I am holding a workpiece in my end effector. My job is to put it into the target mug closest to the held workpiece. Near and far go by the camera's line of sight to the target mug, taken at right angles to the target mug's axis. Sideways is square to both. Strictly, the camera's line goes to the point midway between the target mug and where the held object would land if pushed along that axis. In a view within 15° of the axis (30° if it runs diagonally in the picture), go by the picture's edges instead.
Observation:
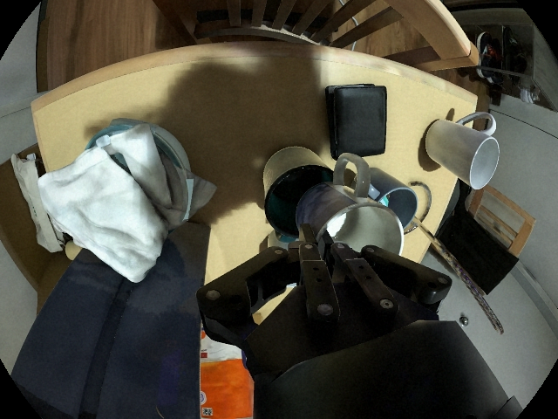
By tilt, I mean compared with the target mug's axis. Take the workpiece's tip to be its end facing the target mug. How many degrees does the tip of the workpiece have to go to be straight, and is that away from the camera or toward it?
15°, toward the camera

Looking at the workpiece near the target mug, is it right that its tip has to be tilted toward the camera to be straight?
Yes

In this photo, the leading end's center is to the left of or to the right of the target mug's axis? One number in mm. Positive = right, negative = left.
+16.7

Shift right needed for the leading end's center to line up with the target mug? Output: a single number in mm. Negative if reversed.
-16.7
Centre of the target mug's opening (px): (308, 206)
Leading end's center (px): (328, 214)
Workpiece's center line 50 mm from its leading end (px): (343, 231)
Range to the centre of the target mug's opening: 26.1 cm
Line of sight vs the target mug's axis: 35°
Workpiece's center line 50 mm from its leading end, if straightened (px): (343, 243)
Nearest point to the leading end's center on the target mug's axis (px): (312, 216)
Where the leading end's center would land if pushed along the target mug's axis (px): (322, 204)
